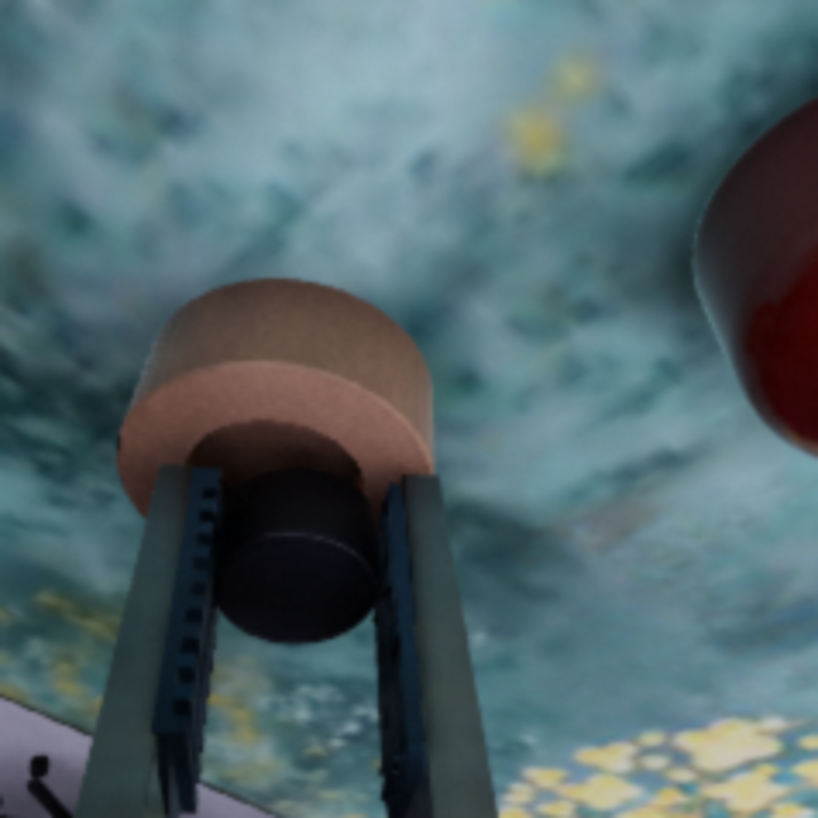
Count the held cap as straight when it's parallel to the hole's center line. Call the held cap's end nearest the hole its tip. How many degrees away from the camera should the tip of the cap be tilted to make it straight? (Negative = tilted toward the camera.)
-8°
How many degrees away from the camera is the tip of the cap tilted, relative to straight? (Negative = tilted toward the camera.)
8°
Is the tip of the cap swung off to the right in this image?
No.
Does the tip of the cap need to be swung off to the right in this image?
Yes.
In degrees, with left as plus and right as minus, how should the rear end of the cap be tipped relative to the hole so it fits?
+4°
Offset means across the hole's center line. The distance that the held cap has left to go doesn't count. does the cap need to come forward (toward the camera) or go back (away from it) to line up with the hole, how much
forward, 6 mm
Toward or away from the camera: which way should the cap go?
Toward the camera
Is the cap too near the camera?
No
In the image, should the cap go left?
Yes
